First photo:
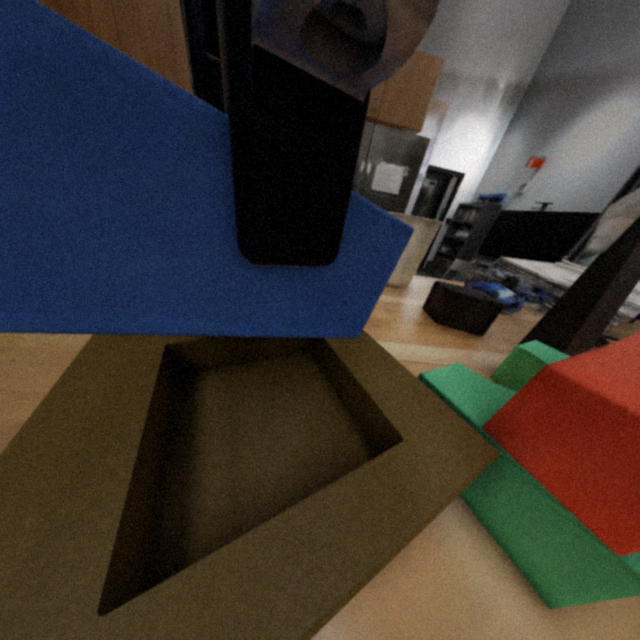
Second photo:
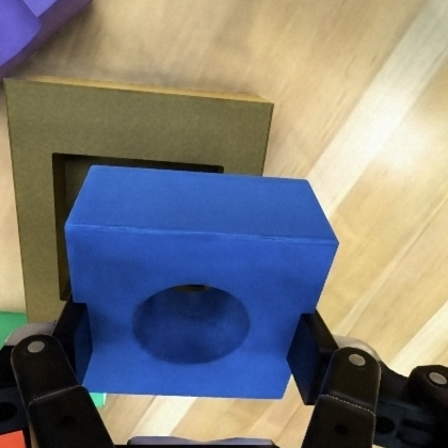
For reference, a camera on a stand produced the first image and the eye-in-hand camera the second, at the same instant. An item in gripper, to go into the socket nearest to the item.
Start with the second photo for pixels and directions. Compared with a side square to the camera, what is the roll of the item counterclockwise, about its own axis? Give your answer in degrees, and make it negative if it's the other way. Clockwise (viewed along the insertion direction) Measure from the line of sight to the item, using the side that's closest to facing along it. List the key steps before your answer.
Across its leading end, its midline runs from [97, 251] to [285, 262]
Square to the camera, that would run from [98, 259] to [286, 255]
So it's rolled about 6° clockwise
So: -6

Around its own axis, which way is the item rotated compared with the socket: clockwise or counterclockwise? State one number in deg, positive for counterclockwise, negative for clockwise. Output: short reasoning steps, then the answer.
Across its leading end, its midline runs from [97, 251] to [285, 262]
Matched to the socket, that would run from [96, 251] to [285, 263]
So it's rolled about 1° counterclockwise
So: 1

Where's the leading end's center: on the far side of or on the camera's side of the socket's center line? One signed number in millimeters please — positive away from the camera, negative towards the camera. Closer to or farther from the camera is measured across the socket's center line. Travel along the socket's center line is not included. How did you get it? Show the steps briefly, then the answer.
The second photo: leading end at [192, 257], socket at [136, 237]
The first photo: leading end at [232, 281], socket at [268, 385]
Let g be the gap along the axis, d the offset away from the second photo's camera, and s the offset to the right in the second photo
s ≈ 24.8 mm
In the second photo it looks 2.8 mm out along the axis: 0.42 g + 0.9 d - 0.14 s = 2.8
In the first photo it looks 39.0 mm out along the axis: 0.64 g + 0.19 d + 0.74 s = 39.0
Solving: g = 35.0 mm, d = -9.4 mm
So: -9.4

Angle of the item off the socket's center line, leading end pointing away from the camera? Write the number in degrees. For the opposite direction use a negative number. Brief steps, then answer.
Leading end at [192, 257]
30 mm back along its center line: [193, 312]
If it were straight, that would be at [195, 297]
The difference has a component of 15.7 px away from the camera
At about 2.54 px/mm, that's 15.7 / 2.54 = 6.2 mm
Its tail end leans asin(6.2 / 30) = 12° that way, so its leading end points towards the camera
So: -12
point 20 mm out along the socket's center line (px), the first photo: [269, 347]
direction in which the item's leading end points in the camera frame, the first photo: [-0.34, 0.85, 0.40]
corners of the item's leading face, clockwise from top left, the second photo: [90, 163], [308, 178], [267, 325], [101, 318]
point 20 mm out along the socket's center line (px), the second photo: [132, 256]
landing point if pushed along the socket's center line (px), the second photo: [190, 224]
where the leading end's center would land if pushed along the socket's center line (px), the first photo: [237, 350]

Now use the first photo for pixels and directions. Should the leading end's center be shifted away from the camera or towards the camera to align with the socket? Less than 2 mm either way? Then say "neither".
towards

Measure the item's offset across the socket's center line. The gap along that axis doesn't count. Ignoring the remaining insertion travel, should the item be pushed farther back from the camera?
No.
